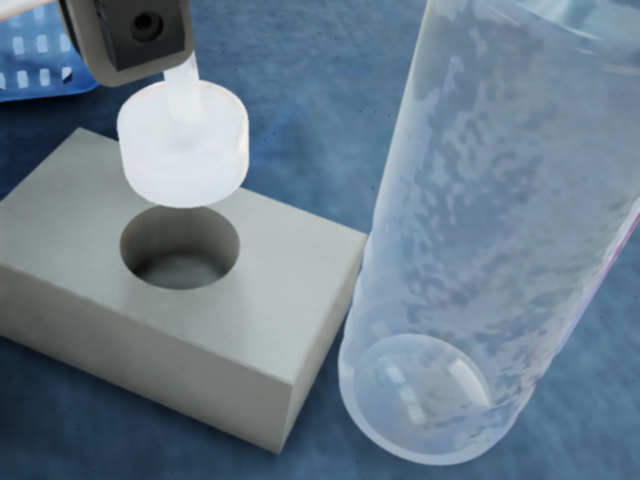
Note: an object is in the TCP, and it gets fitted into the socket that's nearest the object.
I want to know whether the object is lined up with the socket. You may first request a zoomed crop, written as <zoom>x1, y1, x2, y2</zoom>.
<zoom>0, 0, 390, 390</zoom>
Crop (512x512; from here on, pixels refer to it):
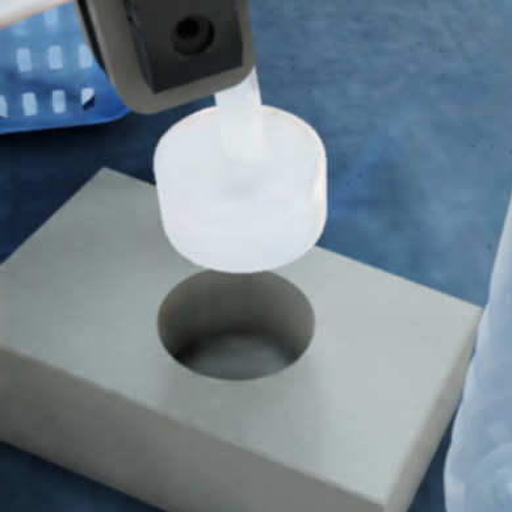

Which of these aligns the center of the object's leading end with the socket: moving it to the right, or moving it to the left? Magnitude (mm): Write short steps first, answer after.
Leading end at (246, 221), socket at (237, 320)
Gap along the axis ≈ 24.8 mm
Pushed straight in, it lands at (244, 309)
Its miss has a component of 7.6 px to the right
Scale that way ≈ 4.85 px/mm
Offset = 7.6 / 4.85 = 1.6 mm
=> left, 1.6 mm

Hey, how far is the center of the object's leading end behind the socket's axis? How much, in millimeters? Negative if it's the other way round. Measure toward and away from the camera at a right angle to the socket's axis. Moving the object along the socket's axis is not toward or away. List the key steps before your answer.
Leading end at (246, 221), socket at (237, 320)
Gap along the axis ≈ 24.8 mm
Pushed straight in, it lands at (244, 309)
Its miss has a component of 10.8 px away from the viewer
Scale that way ≈ 3.49 px/mm
Offset = 10.8 / 3.49 = 3.1 mm
=> 3.1

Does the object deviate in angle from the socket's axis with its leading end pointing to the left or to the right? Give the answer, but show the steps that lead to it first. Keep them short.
Leading end at (246, 221)
30 mm back along its center line: (233, 90)
If it were straight, that would be at (248, 90)
The difference has a component of 14.5 px to the left
At about 5.94 px/mm, that's 14.5 / 5.94 = 2.4 mm
Its rear end leans asin(2.4 / 30) = 5° that way, so its leading end points to the right
=> right

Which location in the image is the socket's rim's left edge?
(156, 319)

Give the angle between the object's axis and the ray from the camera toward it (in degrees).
48°

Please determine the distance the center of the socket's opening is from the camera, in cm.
21.4 cm

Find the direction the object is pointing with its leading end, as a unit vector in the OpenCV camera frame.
[-0.05, 0.68, 0.73]

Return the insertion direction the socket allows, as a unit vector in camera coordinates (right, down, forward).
[-0.13, 0.68, 0.72]
